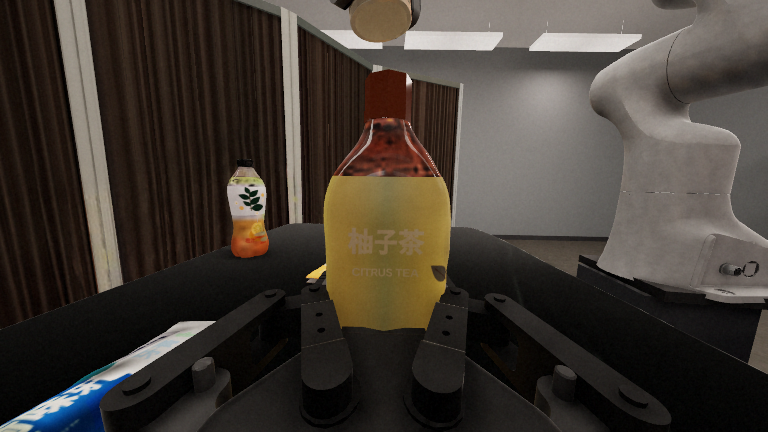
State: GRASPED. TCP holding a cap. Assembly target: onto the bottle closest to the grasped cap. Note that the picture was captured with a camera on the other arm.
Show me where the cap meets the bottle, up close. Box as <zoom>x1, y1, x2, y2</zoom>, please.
<zoom>310, 0, 440, 130</zoom>
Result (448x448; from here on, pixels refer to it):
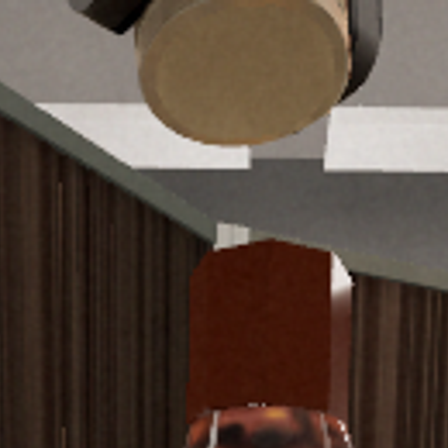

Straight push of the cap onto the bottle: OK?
Not yet. Swing the cap's upper end 7° to the right, pivoting on its lower end. Shift the cap 4.0 mm to the right. Then guide it straight on.

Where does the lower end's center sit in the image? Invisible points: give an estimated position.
[247, 85]

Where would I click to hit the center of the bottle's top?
[270, 279]

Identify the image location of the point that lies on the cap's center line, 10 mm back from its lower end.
[240, 11]

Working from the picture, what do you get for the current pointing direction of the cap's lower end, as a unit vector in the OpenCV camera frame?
[0.10, 0.99, 0.11]

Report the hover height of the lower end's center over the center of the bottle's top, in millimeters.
26.7 mm

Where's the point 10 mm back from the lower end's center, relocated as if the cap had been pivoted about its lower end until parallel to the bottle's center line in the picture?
[248, 9]

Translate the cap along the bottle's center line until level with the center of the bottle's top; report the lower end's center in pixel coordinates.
[244, 280]
